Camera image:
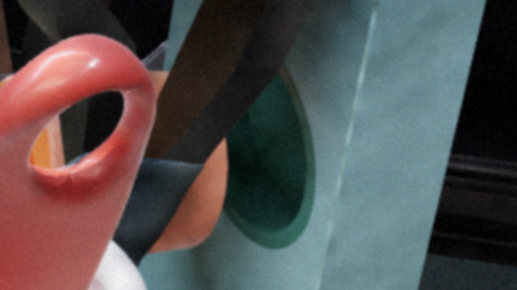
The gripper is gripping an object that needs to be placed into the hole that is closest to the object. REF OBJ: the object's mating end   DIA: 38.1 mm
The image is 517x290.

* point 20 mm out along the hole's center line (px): (168, 157)
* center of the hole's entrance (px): (251, 135)

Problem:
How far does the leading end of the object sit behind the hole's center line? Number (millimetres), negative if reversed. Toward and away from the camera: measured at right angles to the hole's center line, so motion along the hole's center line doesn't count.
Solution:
6

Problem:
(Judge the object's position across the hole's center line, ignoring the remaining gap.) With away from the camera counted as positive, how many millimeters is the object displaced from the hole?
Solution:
6 mm
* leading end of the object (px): (187, 160)

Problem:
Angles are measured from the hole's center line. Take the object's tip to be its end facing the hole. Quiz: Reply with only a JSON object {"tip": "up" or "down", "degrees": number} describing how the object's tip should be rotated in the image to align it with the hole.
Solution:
{"tip": "up", "degrees": 11.5}

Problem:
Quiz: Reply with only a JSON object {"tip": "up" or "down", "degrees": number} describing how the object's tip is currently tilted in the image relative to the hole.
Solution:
{"tip": "down", "degrees": 11.5}
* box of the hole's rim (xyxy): [199, 38, 306, 232]
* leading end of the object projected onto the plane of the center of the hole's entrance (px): (239, 147)
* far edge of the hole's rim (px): (205, 148)
